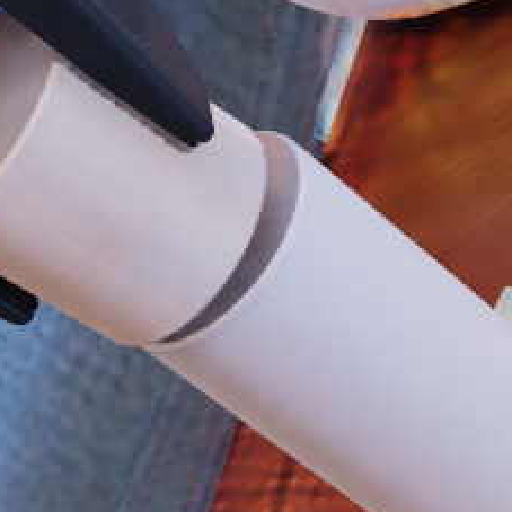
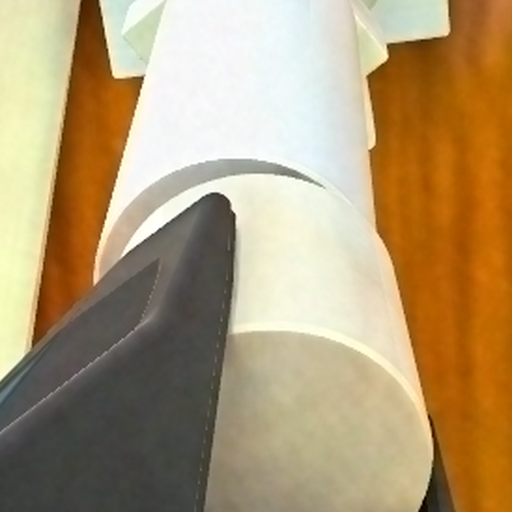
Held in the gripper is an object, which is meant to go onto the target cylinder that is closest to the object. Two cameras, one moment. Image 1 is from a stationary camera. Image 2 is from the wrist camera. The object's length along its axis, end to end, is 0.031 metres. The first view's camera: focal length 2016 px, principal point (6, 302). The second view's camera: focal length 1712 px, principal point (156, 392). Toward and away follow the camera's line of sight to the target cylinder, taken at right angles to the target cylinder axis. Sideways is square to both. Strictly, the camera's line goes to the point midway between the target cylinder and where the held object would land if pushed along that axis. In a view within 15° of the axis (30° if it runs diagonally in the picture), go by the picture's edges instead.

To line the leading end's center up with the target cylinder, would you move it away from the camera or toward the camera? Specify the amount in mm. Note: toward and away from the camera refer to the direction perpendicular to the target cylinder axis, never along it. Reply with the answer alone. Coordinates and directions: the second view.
0.3 mm away
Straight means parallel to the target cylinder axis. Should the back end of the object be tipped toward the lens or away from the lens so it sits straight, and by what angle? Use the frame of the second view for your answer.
Toward the lens, 4°
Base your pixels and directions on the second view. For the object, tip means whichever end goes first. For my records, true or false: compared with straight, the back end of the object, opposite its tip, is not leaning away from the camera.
False
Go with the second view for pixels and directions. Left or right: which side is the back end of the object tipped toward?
Right
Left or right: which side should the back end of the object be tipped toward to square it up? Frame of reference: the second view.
Left
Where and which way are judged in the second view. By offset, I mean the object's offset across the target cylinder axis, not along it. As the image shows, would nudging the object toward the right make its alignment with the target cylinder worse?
Yes
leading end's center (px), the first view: (183, 235)
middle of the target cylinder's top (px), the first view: (204, 235)
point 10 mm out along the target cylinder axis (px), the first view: (145, 190)
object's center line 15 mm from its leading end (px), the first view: (84, 176)
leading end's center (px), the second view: (253, 300)
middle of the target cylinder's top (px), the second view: (236, 289)
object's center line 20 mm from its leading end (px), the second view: (263, 405)
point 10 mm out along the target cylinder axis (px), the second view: (233, 332)
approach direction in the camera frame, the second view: [0.07, -0.48, 0.87]
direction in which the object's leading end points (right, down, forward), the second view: [0.00, -0.54, 0.84]
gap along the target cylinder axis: 2.9 mm
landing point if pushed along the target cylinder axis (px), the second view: (253, 288)
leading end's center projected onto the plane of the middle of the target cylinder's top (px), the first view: (200, 248)
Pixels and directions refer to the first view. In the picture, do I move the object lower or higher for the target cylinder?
Move it higher in the picture.
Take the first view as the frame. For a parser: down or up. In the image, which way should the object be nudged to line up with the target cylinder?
up
